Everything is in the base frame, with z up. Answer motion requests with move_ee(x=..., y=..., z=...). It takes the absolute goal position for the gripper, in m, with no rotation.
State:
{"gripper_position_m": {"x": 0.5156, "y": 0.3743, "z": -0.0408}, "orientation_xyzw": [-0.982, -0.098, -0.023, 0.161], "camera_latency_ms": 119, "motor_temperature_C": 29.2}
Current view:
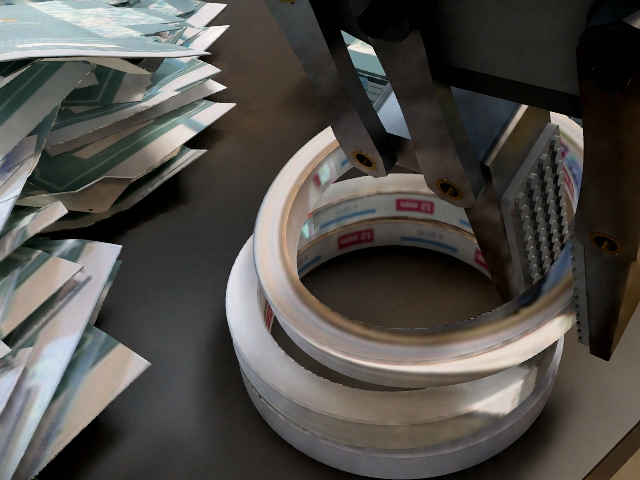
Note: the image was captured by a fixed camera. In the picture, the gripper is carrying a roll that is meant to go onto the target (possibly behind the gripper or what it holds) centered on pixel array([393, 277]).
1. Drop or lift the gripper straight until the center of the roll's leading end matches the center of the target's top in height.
move_ee(x=0.5156, y=0.3743, z=-0.0529)
